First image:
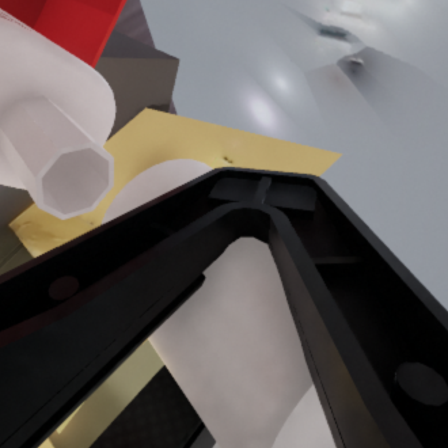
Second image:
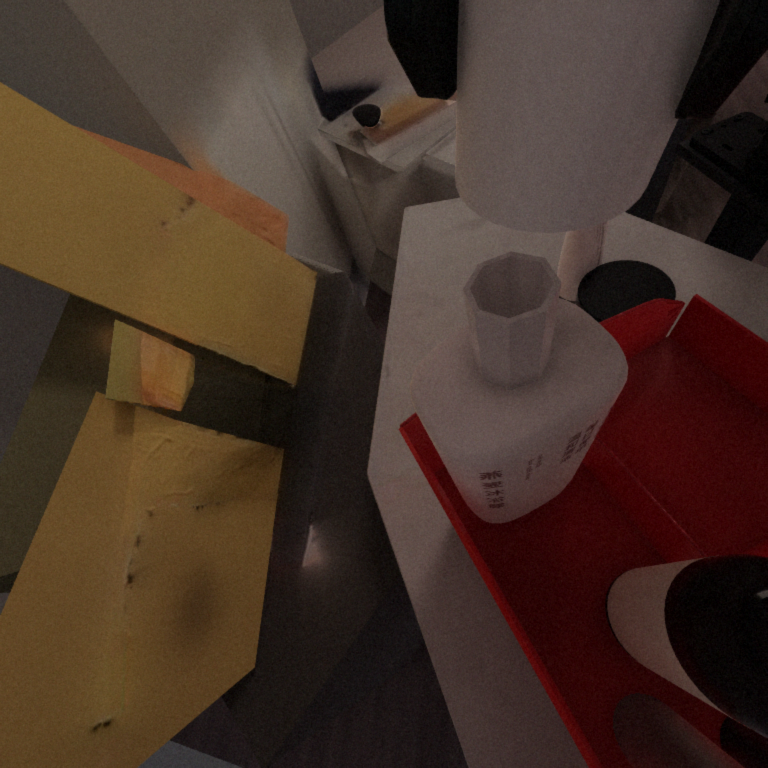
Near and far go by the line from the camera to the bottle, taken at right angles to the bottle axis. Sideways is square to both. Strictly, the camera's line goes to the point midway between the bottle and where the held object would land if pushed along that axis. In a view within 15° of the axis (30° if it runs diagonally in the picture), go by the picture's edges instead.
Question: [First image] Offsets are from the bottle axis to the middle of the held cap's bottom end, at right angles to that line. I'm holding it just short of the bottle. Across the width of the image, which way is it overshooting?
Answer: To the right.
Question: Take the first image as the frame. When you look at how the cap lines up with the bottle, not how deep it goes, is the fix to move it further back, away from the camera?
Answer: Yes
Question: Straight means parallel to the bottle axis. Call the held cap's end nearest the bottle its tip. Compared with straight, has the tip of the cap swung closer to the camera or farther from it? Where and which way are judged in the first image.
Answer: farther
